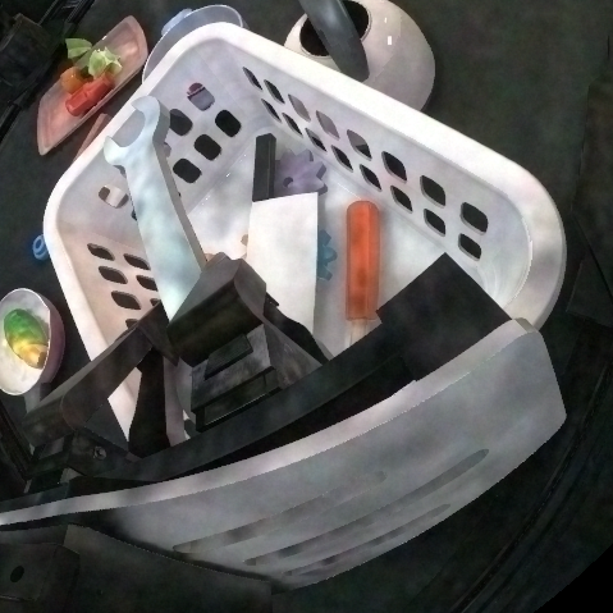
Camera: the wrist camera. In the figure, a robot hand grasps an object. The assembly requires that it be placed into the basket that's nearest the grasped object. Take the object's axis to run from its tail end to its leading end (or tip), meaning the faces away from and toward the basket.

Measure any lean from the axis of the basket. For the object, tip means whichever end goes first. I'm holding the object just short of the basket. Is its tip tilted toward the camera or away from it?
Toward the camera.

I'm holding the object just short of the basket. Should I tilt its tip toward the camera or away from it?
Away from the camera.

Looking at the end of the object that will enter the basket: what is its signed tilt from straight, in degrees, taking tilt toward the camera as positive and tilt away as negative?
4°

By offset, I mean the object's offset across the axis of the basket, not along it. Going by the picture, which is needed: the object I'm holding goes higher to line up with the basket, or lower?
higher

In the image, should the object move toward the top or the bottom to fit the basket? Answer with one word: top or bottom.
top

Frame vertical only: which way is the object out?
Toward the bottom
